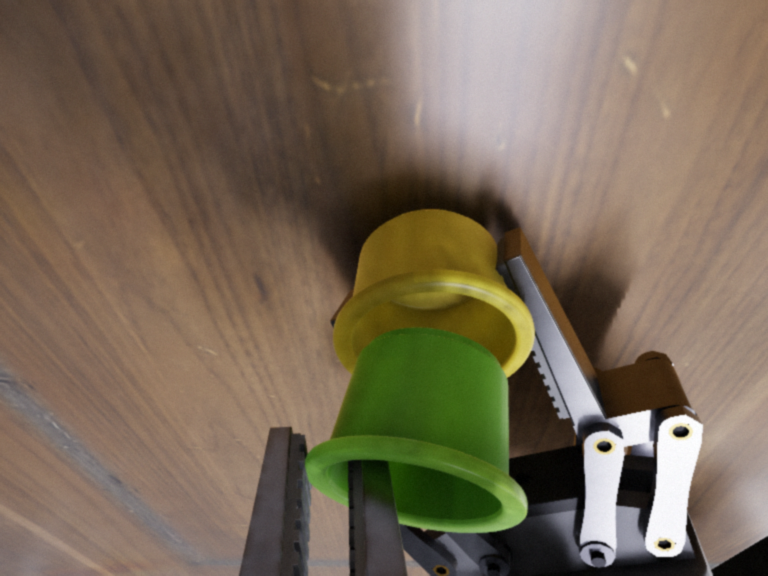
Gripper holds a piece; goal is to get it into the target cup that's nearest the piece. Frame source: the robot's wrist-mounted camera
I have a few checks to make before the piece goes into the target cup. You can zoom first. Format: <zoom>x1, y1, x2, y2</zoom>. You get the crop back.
<zoom>240, 200, 610, 570</zoom>
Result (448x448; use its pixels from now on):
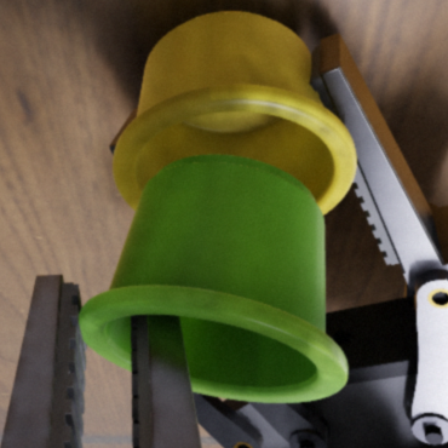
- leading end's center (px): (232, 201)
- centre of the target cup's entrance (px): (232, 179)
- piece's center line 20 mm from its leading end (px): (218, 287)
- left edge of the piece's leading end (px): (152, 192)
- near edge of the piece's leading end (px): (228, 153)
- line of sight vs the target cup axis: 54°
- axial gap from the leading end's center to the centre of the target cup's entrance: 0.0061 m
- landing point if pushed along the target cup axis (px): (231, 179)
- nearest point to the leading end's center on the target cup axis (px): (234, 201)
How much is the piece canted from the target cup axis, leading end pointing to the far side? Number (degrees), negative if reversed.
-3
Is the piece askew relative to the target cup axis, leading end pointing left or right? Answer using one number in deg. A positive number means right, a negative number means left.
11
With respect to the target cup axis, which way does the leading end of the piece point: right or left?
right
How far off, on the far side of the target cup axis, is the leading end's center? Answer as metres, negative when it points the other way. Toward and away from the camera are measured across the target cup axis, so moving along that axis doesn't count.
-0.0002
